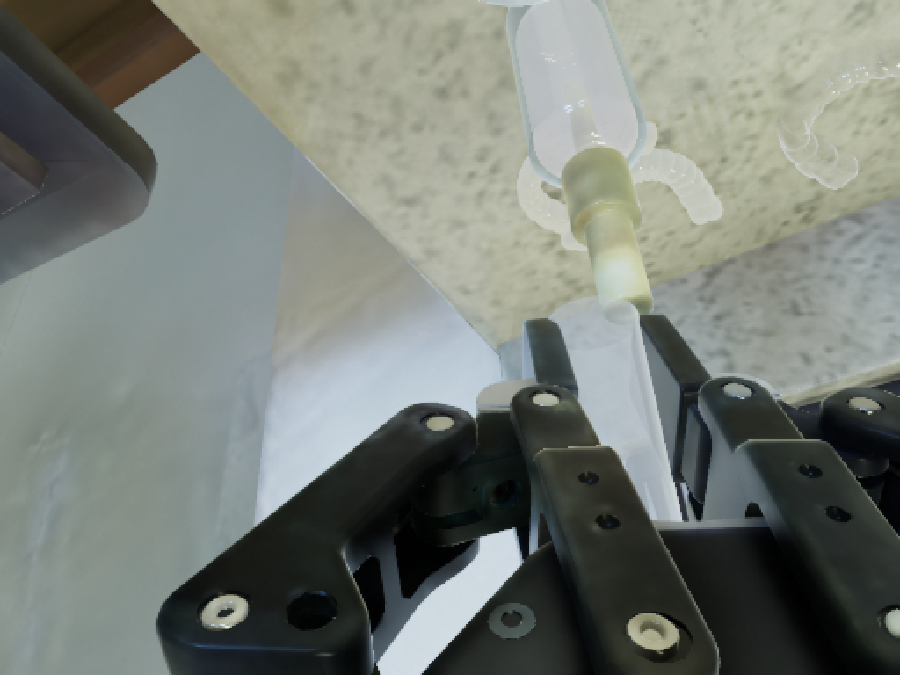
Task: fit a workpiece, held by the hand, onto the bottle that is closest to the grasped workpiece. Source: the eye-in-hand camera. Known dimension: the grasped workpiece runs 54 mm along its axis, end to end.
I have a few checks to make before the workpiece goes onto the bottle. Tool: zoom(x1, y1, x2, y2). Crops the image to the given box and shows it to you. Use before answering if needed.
zoom(450, 260, 680, 490)
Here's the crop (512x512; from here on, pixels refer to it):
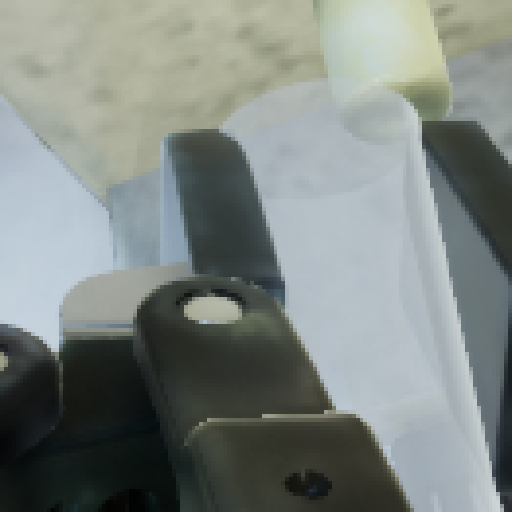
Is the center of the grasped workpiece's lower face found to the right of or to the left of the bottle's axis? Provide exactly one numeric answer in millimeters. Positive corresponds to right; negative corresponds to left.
-9
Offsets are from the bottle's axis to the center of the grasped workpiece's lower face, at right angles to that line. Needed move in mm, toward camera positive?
-4 mm
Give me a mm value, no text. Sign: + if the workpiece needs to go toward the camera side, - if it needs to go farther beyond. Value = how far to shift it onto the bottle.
-4
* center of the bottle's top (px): (397, 114)
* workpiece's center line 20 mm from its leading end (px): (344, 310)
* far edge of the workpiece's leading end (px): (329, 197)
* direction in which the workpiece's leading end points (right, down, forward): [-0.03, -0.82, 0.58]
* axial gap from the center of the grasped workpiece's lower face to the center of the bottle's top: 4 mm
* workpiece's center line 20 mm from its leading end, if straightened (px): (348, 308)
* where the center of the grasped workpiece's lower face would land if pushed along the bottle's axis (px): (308, 109)
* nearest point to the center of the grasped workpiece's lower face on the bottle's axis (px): (405, 147)
